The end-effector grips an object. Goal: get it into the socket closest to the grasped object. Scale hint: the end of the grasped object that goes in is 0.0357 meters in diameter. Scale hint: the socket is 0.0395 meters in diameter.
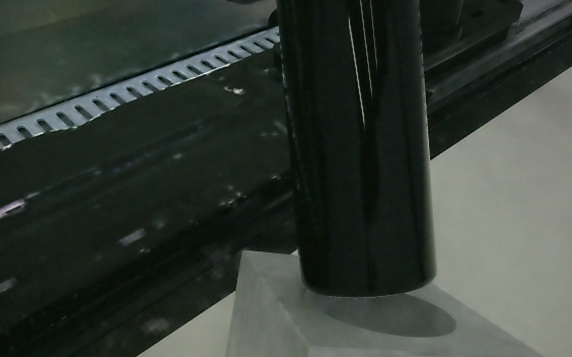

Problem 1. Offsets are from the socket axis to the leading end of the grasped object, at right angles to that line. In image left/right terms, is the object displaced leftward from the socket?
Yes
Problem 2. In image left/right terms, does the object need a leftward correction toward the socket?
No
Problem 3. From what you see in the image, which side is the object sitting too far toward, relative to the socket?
The left
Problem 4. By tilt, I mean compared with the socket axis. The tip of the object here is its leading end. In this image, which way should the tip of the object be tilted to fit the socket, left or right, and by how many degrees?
Left, 15 degrees
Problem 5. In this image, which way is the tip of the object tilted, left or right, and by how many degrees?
Right, 15 degrees
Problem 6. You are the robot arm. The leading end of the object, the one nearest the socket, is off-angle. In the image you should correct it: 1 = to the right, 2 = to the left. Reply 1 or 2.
2
